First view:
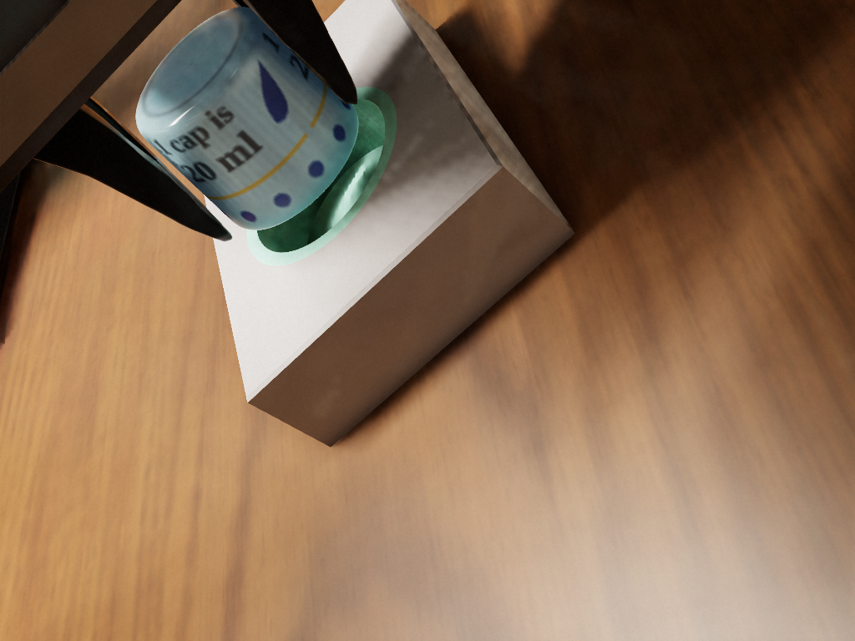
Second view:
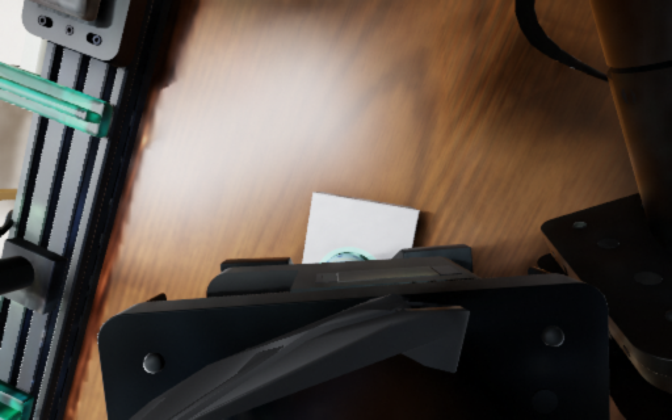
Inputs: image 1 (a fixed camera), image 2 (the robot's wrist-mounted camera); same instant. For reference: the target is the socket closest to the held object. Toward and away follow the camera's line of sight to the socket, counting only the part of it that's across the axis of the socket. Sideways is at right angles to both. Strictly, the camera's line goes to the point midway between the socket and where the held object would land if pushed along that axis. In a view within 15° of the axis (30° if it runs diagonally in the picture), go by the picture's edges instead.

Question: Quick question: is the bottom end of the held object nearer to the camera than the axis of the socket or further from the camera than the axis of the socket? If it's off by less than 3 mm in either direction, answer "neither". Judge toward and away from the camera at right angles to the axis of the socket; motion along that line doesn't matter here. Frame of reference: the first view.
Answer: neither
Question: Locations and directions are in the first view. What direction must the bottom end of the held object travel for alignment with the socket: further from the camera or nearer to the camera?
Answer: Nearer
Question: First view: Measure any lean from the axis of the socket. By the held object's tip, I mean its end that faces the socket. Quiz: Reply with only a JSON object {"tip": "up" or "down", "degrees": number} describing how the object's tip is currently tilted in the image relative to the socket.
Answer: {"tip": "down", "degrees": 6}
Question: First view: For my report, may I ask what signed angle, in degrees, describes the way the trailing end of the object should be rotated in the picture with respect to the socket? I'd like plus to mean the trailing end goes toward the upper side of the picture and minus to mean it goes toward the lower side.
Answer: -6°
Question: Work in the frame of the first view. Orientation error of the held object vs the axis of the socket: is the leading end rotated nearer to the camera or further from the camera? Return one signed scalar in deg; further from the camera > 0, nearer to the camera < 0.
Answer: +1
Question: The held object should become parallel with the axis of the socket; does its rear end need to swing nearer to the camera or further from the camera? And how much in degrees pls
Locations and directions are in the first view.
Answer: Further, 1°
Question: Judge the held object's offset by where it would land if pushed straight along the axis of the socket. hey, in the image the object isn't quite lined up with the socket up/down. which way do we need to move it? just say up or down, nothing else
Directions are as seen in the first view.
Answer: up
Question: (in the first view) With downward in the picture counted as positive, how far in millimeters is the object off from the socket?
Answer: +1.4 mm
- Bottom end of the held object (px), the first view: [295, 166]
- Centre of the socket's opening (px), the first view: [317, 174]
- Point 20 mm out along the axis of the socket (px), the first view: [244, 118]
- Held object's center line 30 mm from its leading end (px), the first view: [191, 65]
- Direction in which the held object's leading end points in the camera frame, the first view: [0.57, 0.53, 0.63]
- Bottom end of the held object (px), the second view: [346, 280]
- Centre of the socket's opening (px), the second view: [349, 281]
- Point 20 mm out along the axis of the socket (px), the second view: [346, 294]
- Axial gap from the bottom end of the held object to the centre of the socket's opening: 0.0041 m
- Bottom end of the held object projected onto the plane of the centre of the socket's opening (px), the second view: [346, 278]
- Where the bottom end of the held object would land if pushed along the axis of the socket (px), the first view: [310, 176]
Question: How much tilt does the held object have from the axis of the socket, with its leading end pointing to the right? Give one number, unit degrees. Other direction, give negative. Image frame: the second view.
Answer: -6
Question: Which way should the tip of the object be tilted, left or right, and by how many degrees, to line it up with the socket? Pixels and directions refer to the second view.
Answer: Right, 6 degrees
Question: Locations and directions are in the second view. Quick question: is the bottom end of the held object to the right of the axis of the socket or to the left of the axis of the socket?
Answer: Left
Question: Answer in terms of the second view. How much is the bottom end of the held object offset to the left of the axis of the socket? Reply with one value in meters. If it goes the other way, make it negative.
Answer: +0.0020
